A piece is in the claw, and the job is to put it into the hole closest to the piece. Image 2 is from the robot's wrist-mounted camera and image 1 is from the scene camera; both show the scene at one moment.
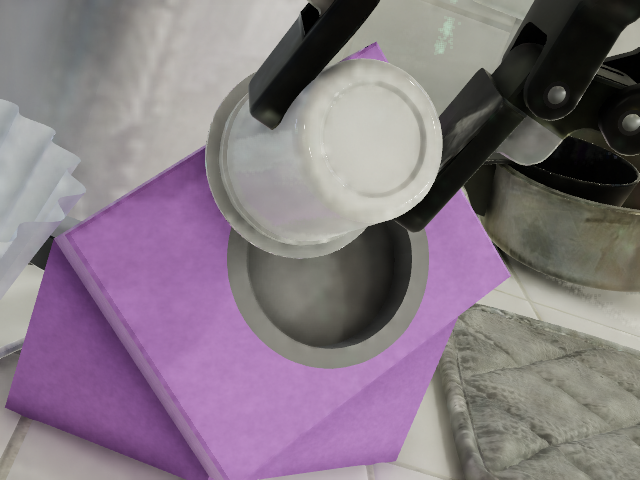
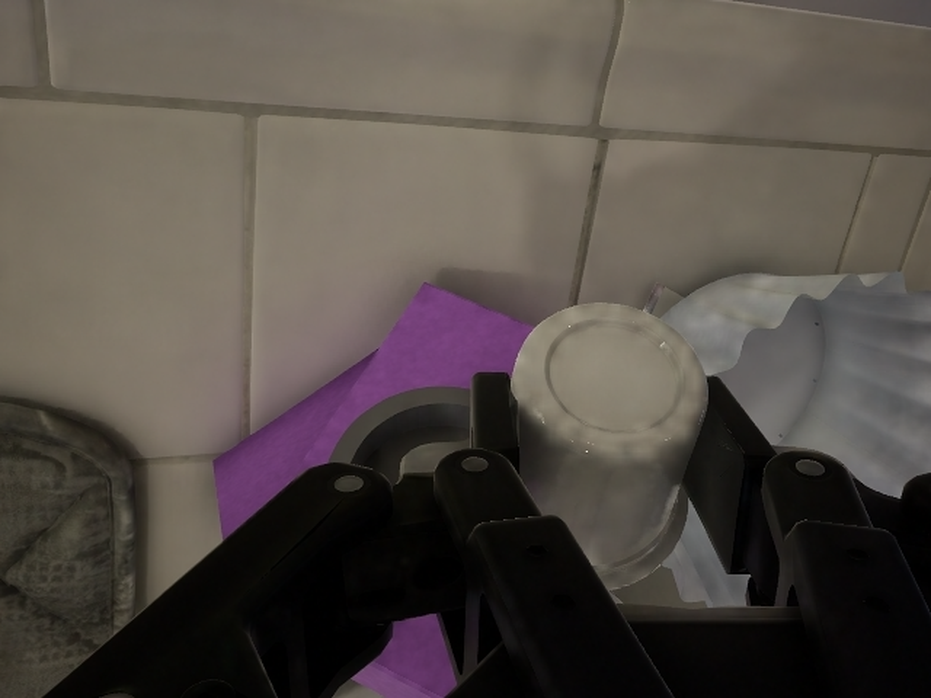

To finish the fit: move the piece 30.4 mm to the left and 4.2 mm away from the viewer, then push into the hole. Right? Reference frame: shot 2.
Yes. It's already straight, so go ahead.
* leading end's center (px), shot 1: [298, 160]
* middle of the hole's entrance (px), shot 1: [331, 259]
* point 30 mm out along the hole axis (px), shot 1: [376, 256]
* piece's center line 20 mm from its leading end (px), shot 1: [329, 152]
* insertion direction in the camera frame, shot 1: [-0.37, 0.04, 0.93]
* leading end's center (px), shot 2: [576, 485]
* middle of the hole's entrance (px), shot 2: [444, 487]
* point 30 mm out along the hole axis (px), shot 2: [450, 426]
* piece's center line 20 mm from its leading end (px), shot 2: [591, 441]
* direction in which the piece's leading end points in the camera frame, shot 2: [-0.05, 0.59, 0.81]
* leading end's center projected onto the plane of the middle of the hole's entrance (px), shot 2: [560, 530]
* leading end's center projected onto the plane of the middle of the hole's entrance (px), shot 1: [268, 170]

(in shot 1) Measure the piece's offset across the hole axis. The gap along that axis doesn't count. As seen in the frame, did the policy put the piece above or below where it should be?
Above

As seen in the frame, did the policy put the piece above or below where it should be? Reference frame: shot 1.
Above
